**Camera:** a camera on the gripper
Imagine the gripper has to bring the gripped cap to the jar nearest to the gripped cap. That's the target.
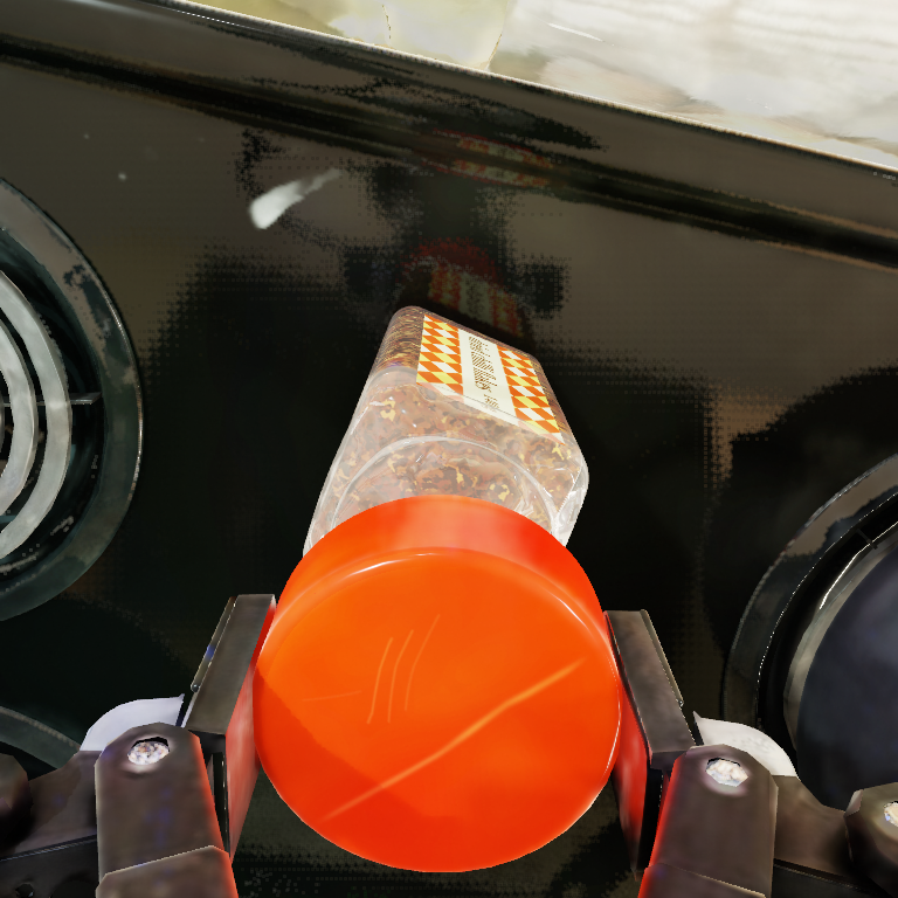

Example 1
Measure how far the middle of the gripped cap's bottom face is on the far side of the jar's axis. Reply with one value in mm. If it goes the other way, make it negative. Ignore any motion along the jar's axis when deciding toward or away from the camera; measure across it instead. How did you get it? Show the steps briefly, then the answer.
Leading end at [438, 648], jar at [442, 590]
Gap along the axis ≈ 30.6 mm
Pushed straight on, it lands at [441, 567]
Its miss has a component of 22.8 px towards the camera
Scale that way ≈ 4.45 px/mm
Offset = 22.8 / 4.45 = 5.1 mm
Answer: -5.1
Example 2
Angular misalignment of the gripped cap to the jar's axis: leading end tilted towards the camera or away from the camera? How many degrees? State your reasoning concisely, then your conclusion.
If it were straight, the gripped cap would be seen about 31° from end-on
It's seen about 31° from end-on
Its tail end leans 31 - 31 = 0°
Answer: 0°
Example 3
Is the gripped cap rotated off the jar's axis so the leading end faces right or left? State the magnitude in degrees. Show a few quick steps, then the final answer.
Leading end at [438, 648]
20 mm back along its center line: [435, 718]
If it were straight, that would be at [436, 720]
The difference has a component of 0.7 px left
At about 6.78 px/mm, that's 0.7 / 6.78 = 0.1 mm
Its tail end leans asin(0.1 / 20) = 0° that way
Answer: 0°
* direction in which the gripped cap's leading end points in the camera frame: [0.01, -0.31, 0.95]
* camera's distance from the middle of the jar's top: 18.3 cm
